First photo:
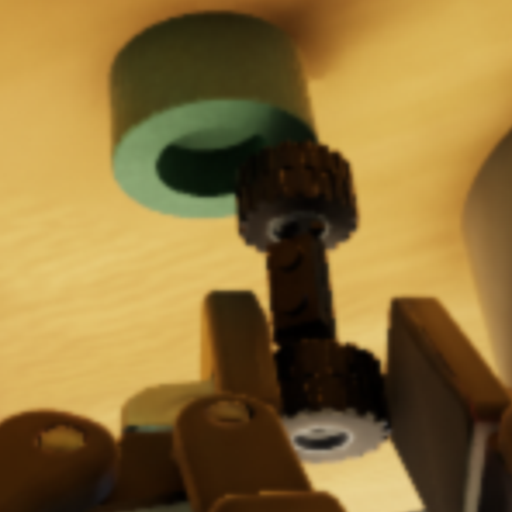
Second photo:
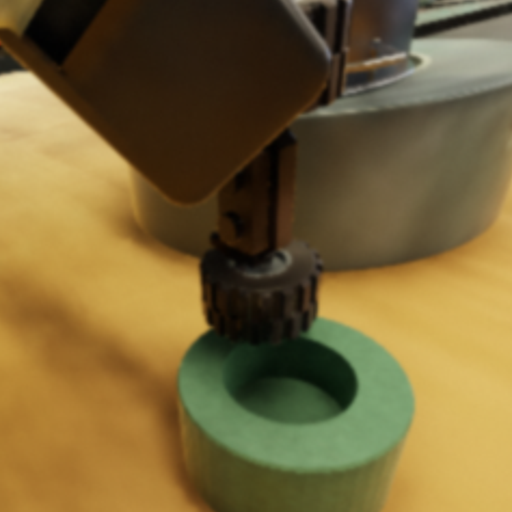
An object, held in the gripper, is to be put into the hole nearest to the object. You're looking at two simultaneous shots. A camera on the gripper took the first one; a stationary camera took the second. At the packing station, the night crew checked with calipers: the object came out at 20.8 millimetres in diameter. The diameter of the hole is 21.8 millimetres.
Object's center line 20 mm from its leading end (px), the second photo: [259, 215]

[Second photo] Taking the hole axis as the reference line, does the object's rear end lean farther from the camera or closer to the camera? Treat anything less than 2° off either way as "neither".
Closer

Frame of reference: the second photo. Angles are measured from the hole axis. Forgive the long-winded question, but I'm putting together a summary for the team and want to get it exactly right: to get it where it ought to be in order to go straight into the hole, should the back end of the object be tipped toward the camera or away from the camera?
Away
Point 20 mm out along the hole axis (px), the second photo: [295, 273]
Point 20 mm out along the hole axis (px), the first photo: [227, 260]

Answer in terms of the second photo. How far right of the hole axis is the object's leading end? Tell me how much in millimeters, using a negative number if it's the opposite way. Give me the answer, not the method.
-6

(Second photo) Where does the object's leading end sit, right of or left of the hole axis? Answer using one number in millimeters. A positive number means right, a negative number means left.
-6
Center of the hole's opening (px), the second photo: [286, 374]
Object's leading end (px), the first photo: [292, 174]
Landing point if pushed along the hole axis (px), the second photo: [257, 329]

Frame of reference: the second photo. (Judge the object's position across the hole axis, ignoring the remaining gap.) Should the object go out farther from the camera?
No
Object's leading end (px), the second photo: [258, 311]
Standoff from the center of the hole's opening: 4 mm
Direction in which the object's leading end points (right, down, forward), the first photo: [-0.01, -0.77, 0.64]
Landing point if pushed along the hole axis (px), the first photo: [289, 154]

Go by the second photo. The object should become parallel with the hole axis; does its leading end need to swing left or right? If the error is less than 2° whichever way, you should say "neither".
neither
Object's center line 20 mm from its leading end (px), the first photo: [303, 272]
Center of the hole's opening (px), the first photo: [215, 163]

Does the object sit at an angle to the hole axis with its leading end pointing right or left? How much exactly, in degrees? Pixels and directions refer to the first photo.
3° right
